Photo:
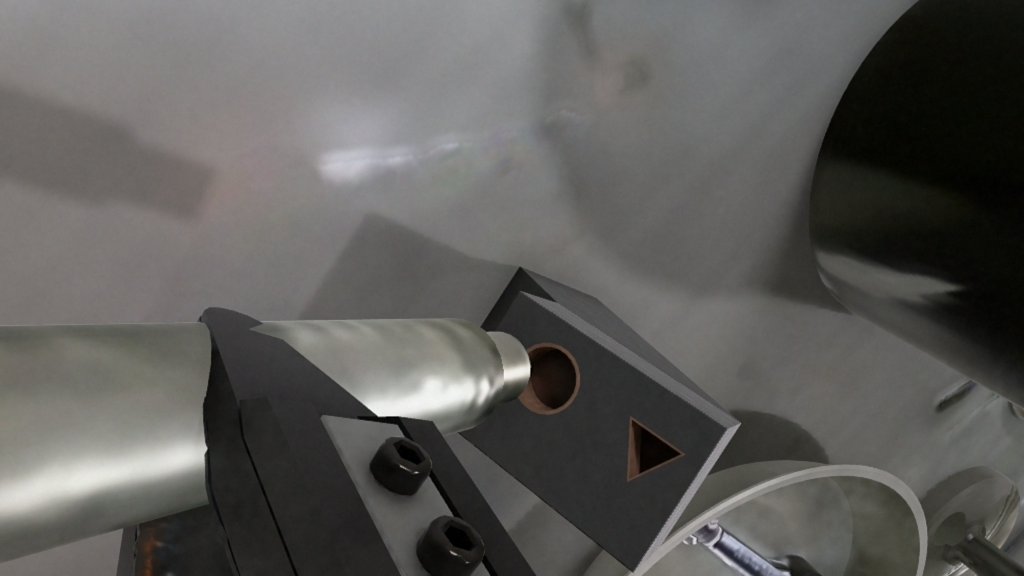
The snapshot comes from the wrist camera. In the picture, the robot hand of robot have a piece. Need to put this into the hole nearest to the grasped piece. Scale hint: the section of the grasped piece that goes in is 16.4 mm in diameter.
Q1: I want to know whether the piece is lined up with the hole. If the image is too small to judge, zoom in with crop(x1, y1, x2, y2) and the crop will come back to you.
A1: crop(300, 190, 610, 500)
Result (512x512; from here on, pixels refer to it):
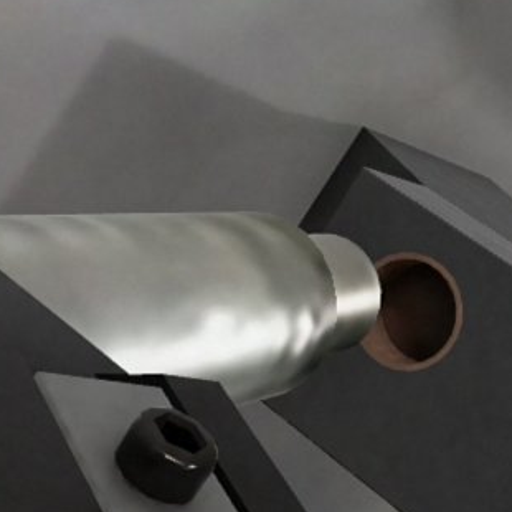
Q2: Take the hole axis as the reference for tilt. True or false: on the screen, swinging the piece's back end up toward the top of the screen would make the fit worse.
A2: False
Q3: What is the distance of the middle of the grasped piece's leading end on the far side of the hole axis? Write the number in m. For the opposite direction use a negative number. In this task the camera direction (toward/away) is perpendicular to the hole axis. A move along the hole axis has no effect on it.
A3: -0.0011
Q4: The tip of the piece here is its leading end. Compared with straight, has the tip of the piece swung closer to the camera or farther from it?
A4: closer
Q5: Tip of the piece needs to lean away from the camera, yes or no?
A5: Yes
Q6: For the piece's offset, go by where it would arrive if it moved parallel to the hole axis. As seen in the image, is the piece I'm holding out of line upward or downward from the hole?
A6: upward
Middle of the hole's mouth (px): (406, 311)
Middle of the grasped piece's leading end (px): (326, 293)
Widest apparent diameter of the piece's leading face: 121 px
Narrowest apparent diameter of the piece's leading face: 105 px
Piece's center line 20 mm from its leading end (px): (250, 304)
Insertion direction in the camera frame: [0.39, 0.13, 0.91]
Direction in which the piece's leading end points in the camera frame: [0.45, 0.03, 0.89]
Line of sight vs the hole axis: 20 degrees
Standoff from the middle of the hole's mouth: 0.0354 m
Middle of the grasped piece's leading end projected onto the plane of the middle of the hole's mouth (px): (413, 299)
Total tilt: 7 degrees
